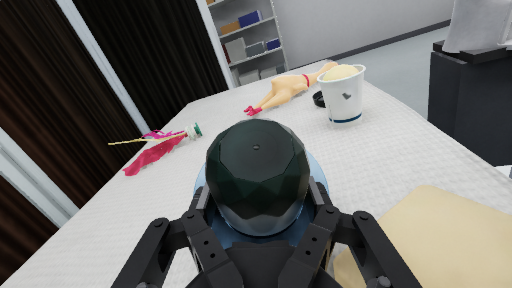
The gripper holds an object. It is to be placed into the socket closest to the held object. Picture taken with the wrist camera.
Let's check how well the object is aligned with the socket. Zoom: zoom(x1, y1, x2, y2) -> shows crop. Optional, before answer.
zoom(200, 110, 350, 260)
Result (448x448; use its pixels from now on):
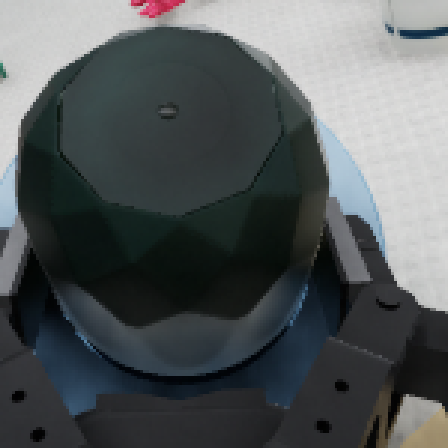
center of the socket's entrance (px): x=179, y=241
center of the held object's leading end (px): x=178, y=235
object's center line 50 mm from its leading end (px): x=170, y=150
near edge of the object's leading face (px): x=196, y=375
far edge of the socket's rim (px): x=164, y=124
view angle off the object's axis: 22 deg
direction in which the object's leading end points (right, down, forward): [0.05, 0.55, 0.83]
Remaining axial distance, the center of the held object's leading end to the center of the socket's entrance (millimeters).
Can't tell exactly at this size: roughly 0 to 8 mm. A closer look would settle it.
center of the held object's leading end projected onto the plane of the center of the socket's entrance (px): x=179, y=239
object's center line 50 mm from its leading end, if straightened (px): x=170, y=171
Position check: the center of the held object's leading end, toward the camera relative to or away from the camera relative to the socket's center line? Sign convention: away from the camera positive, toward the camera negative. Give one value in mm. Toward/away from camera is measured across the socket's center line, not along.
1
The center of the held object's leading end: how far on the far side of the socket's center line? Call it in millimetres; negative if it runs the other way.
1
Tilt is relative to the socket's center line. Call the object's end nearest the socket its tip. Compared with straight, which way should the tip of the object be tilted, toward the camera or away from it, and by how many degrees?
Away from the camera, 6°
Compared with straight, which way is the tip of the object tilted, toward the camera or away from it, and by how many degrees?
Toward the camera, 6°
